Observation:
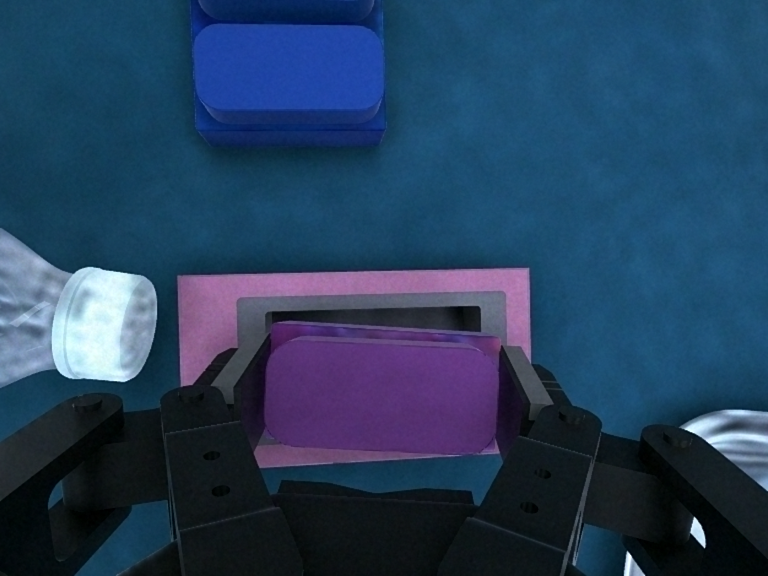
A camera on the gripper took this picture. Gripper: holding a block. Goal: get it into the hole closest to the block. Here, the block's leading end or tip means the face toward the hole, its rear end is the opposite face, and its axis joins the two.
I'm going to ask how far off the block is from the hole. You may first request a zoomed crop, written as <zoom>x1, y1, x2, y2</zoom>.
<zoom>220, 90, 610, 480</zoom>
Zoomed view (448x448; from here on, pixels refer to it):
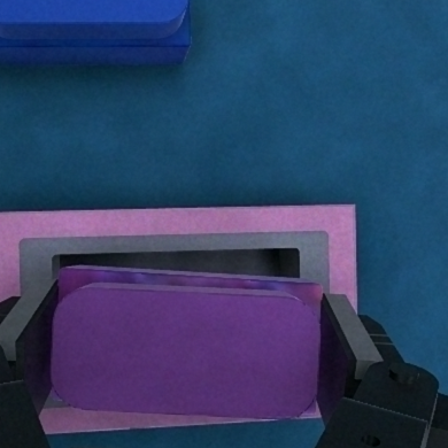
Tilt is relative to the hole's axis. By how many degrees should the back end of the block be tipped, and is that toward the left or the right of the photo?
7°, toward the right.
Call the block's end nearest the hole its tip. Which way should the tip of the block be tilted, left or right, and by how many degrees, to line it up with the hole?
Left, 7 degrees
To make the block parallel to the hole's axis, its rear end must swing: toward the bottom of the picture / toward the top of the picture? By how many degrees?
Down, 2°
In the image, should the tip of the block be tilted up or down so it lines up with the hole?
up
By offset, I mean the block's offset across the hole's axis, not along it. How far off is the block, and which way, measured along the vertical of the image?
2.4 mm toward the bottom
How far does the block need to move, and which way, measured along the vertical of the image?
2.4 mm toward the top
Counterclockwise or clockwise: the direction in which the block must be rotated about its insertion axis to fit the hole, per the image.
counterclockwise
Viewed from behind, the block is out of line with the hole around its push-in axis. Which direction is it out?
Clockwise
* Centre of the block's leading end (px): (188, 329)
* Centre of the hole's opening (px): (179, 317)
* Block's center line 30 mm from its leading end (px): (188, 348)
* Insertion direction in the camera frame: [-0.11, -0.02, 0.99]
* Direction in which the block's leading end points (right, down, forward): [0.00, 0.02, 1.00]
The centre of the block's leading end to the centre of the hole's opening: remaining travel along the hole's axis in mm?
Hard to tell from nearly end-on: about 2 to 20 mm. A side view would settle it.
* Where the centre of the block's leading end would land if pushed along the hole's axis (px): (187, 326)
